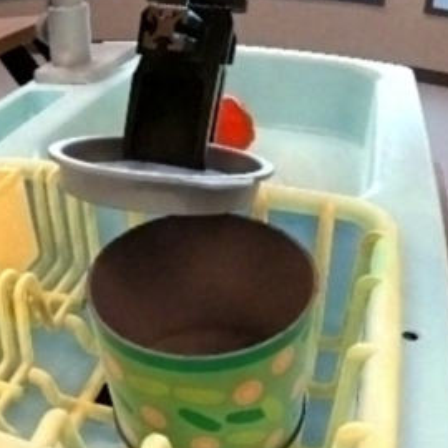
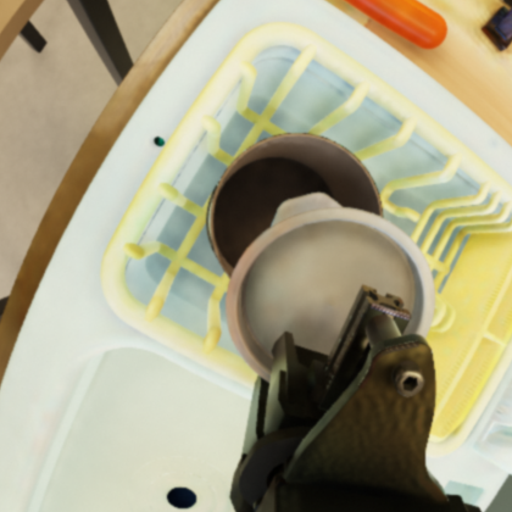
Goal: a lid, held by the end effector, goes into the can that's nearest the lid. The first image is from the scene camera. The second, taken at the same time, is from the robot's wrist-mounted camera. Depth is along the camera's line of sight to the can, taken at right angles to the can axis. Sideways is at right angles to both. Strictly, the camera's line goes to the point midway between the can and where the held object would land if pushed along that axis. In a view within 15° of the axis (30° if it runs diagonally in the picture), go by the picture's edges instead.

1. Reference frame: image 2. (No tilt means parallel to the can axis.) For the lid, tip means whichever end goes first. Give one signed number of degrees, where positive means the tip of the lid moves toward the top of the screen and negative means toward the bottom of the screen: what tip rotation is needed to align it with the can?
-17

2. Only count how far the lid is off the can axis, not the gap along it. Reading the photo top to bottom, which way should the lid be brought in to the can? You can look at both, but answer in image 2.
Toward the top

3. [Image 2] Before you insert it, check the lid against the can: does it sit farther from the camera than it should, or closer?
Farther

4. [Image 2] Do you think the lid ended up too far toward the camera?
No

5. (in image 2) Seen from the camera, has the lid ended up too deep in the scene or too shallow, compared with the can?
Too deep

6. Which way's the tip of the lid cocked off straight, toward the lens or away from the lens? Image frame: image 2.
Away

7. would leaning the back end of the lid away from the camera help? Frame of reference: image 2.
yes

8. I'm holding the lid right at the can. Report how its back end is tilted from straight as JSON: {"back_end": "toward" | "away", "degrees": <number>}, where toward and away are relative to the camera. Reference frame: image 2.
{"back_end": "toward", "degrees": 6}
